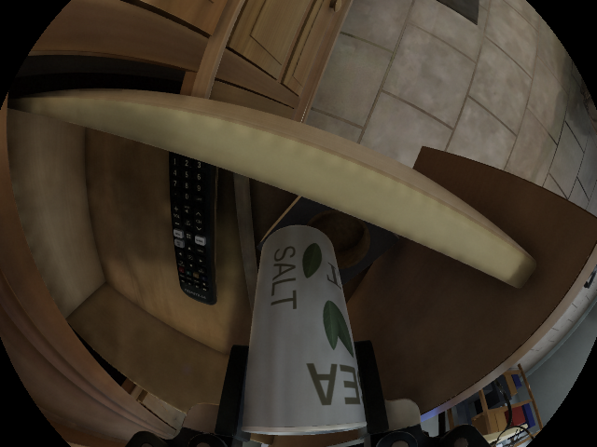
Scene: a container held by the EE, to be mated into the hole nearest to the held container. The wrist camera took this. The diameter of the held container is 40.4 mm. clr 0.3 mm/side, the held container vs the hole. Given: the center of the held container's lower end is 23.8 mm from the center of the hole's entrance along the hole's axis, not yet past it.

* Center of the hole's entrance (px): (336, 241)
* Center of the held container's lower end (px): (297, 253)
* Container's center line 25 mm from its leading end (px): (299, 287)
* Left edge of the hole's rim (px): (305, 235)
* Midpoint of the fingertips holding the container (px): (303, 354)
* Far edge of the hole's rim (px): (329, 266)
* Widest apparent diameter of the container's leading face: 70 px
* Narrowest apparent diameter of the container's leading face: 53 px
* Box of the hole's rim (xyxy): [305, 212, 367, 267]
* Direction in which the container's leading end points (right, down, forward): [-0.03, -0.55, 0.83]
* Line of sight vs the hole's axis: 29°
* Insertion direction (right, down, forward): [0.18, -0.41, 0.90]
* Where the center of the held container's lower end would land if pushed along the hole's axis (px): (304, 234)

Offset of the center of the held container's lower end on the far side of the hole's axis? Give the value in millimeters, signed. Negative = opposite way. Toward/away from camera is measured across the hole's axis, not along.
-0.7

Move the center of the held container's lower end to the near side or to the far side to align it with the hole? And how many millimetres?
Far side, 0.7 mm

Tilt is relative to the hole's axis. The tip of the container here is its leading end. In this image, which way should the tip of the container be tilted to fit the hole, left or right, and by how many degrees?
Right, 13 degrees

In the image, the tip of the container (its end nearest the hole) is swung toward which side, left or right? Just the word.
left

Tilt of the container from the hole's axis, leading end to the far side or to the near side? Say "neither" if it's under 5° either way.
Near side

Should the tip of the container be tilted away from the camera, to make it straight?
Yes
